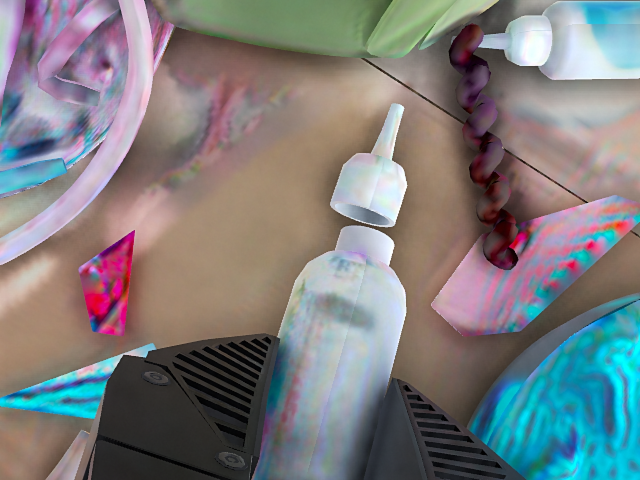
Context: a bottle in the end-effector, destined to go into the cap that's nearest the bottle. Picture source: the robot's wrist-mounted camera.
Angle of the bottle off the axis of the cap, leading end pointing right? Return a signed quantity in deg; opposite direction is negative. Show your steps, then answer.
Leading end at [367, 238]
50 mm back along its center line: [316, 413]
If it were straight, that would be at [310, 413]
The difference has a component of 5.5 px right
At about 3.86 px/mm, that's 5.5 / 3.86 = 1.4 mm
Its back end leans asin(1.4 / 50) = 2° that way, so its leading end points left
Answer: -2
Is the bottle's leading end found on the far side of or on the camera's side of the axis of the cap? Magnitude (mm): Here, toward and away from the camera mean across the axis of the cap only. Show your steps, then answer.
Leading end at [367, 238], cap at [362, 214]
Gap along the axis ≈ 8.0 mm
Pushed straight in, it lands at [375, 212]
Its miss has a component of 6.1 px towards the camera
Scale that way ≈ 0.83 px/mm
Offset = 6.1 / 0.83 = 7.3 mm
Answer: 7.3 mm to the camera's side
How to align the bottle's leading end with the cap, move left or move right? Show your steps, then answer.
Leading end at [367, 238], cap at [362, 214]
Gap along the axis ≈ 8.0 mm
Pushed straight in, it lands at [375, 212]
Its miss has a component of 12.3 px right
Scale that way ≈ 3.51 px/mm
Offset = 12.3 / 3.51 = 3.5 mm
Answer: Left
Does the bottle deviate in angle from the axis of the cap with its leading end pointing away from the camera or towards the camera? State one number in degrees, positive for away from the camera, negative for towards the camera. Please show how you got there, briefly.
If it were straight, the bottle would be seen about 78° from end-on
It's seen about 67° from end-on
Its back end leans 78 - 67 = 11° towards the camera, so its leading end points away from the camera
Answer: 11
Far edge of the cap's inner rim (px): [360, 220]
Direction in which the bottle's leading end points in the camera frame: [0.28, -0.88, 0.38]
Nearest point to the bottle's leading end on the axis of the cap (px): [353, 240]
